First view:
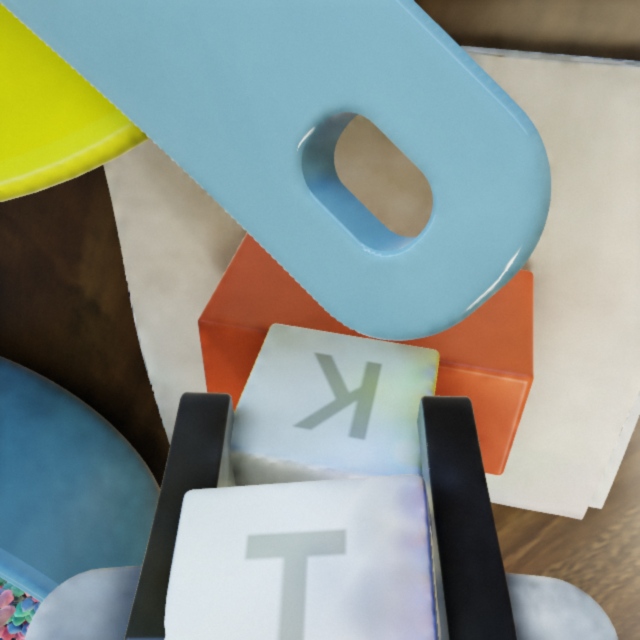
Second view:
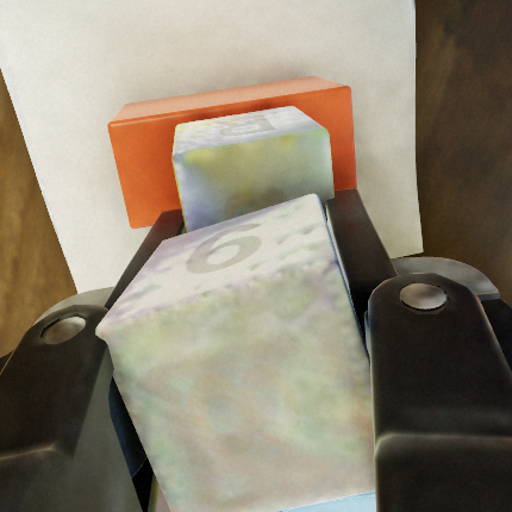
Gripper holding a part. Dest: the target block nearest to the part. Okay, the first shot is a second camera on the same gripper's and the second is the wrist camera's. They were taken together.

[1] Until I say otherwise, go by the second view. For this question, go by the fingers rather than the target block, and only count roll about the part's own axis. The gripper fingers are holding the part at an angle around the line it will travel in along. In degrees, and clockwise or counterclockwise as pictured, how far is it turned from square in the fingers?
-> 10 degrees, counterclockwise
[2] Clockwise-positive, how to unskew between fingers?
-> +10°
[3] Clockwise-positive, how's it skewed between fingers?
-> -10°
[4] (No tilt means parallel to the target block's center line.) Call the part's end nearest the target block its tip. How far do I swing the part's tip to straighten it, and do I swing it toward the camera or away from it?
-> 9°, toward the camera
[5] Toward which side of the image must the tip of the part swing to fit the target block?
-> Left
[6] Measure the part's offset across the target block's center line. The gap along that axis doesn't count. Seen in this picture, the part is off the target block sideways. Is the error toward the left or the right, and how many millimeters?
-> Toward the left, 5 mm
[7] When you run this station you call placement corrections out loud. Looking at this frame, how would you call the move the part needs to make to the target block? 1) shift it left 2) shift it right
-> 2
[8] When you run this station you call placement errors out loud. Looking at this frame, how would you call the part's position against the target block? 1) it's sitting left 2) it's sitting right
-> 1
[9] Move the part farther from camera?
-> No
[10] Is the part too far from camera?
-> Yes
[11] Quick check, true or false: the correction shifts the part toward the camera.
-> True
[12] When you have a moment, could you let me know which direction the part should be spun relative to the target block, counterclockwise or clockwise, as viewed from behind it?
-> Clockwise
